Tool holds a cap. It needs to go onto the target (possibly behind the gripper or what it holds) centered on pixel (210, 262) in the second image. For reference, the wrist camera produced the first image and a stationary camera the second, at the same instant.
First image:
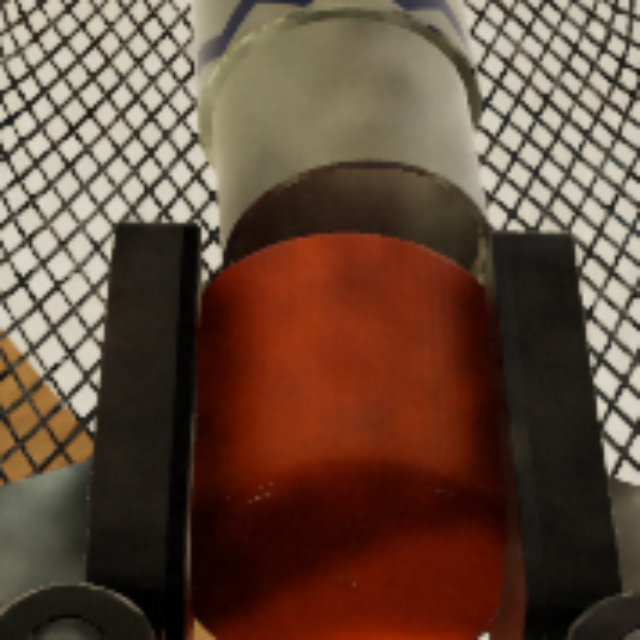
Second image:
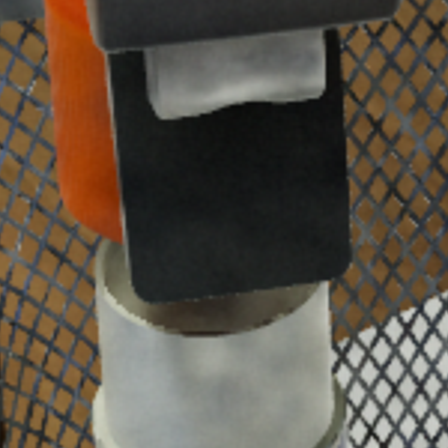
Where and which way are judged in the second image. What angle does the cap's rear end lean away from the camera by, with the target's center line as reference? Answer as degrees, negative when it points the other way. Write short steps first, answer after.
Leading end at [194, 177]
10 mm back along its center line: [188, 92]
If it were straight, that would be at [189, 95]
The difference has a component of 3.2 px further from the camera
At about 5.95 px/mm, that's 3.2 / 5.95 = 0.5 mm
Its rear end leans asin(0.5 / 10) = 3° that way, so its leading end points nearer to the camera
Final answer: 3
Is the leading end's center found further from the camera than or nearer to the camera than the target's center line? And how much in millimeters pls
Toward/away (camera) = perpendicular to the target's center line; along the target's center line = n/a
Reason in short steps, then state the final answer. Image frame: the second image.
The second image: leading end at [194, 177], target at [210, 262]
The first image: leading end at [342, 349], target at [358, 263]
Let g be the gap along the axis, d the offset away from the second image's camera, and s the offset to the right in the second image
s ≈ -1.1 mm
In the second image it looks 8.6 mm out along the axis: 0.79 g + 0.61 d = 8.6
In the first image it looks -2.1 mm across the axis (right is positive): -0.97 d + 0.23 s = -2.1
Solving: g = 9.4 mm, d = 1.9 mm
Final answer: Further, 1.9 mm
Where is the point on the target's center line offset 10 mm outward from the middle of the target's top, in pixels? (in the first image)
[368, 346]
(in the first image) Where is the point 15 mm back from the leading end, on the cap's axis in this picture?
[347, 486]
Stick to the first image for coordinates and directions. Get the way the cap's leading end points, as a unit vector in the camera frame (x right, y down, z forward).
[0.01, -0.70, 0.71]
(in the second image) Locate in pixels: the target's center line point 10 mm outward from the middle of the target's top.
[205, 183]
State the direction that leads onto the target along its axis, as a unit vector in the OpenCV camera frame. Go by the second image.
[0.05, 0.77, 0.64]
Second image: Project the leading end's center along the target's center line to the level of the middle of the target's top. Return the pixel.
[198, 251]
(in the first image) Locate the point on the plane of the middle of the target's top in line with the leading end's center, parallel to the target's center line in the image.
[334, 271]
